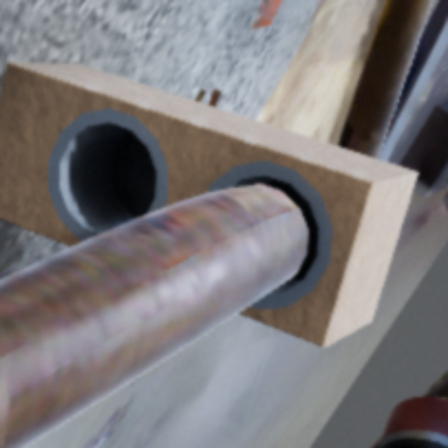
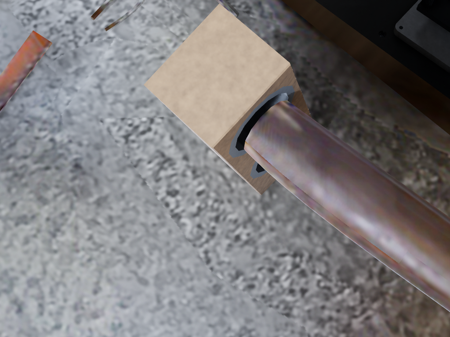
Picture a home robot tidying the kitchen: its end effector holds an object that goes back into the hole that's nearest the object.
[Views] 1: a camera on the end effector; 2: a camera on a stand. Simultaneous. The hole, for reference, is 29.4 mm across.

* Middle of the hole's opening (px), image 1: (261, 236)
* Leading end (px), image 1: (258, 236)
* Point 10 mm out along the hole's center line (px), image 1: (245, 240)
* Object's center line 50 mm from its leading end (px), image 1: (167, 279)
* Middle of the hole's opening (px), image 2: (262, 122)
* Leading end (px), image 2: (266, 126)
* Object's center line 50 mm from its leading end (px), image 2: (367, 205)
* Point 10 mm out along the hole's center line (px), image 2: (280, 138)
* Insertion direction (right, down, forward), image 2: [-0.70, -0.65, 0.29]
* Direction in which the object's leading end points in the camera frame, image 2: [-0.73, -0.60, 0.33]
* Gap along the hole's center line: 2 mm
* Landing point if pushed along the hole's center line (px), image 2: (261, 122)
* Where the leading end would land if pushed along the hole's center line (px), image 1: (262, 235)
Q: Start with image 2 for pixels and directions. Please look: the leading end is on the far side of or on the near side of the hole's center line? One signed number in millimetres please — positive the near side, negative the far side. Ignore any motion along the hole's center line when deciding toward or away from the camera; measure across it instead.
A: 0
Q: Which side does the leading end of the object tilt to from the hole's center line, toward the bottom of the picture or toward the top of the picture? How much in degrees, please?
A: Down, 3 degrees
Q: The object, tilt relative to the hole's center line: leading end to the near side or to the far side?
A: Far side
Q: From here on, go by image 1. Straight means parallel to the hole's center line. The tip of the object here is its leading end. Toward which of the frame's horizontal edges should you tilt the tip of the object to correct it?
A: Toward the bottom edge
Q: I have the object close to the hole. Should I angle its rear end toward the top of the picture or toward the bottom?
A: Top
